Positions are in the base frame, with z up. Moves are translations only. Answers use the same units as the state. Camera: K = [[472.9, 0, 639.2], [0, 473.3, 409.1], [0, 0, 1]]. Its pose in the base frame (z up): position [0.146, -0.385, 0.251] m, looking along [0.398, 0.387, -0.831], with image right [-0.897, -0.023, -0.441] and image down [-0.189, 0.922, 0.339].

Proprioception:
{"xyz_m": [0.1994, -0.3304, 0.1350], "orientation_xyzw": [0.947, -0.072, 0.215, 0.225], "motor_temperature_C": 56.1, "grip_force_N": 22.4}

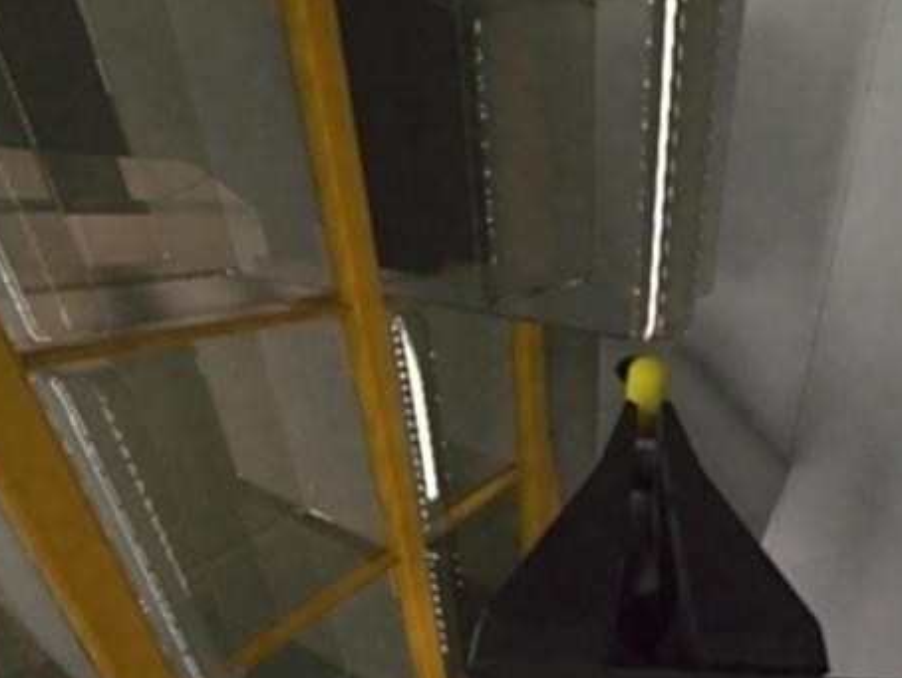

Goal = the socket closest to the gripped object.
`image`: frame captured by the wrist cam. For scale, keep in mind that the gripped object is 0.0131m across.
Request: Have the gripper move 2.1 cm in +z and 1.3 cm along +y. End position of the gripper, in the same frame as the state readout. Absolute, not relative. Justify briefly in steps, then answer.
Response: Now at [0.1994, -0.3304, 0.1350]
Move by [0.0000, 0.0130, 0.0210]
x: 0.1994 + 0.0000 = 0.1994
y: -0.3304 + 0.0130 = -0.3174
z: 0.1350 + 0.0210 = 0.1560
Final answer: [0.1994, -0.3174, 0.1560]
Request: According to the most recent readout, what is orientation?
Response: [0.947, -0.072, 0.215, 0.225]
